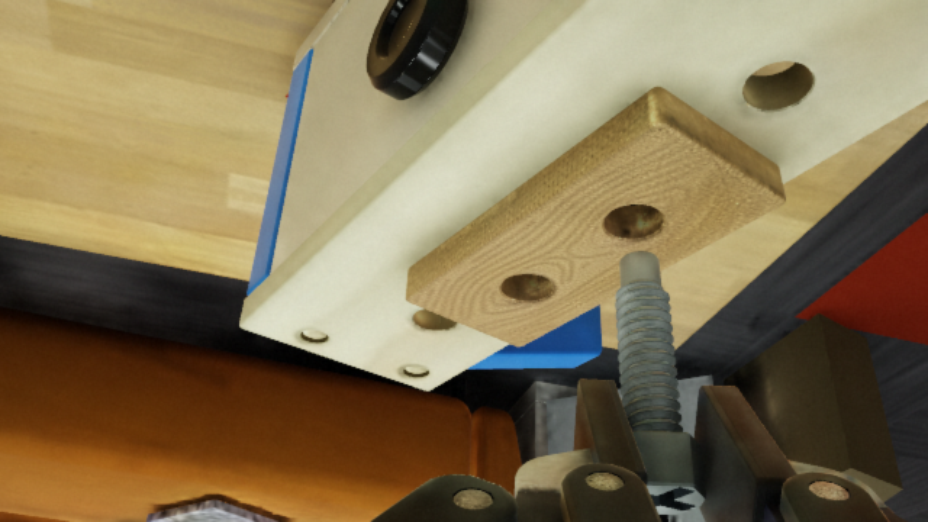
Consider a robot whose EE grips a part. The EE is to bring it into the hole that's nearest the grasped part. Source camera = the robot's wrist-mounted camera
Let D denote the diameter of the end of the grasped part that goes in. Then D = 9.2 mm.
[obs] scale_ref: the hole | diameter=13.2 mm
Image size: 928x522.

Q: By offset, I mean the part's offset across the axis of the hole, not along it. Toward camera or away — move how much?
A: 1.8 mm away from the camera.
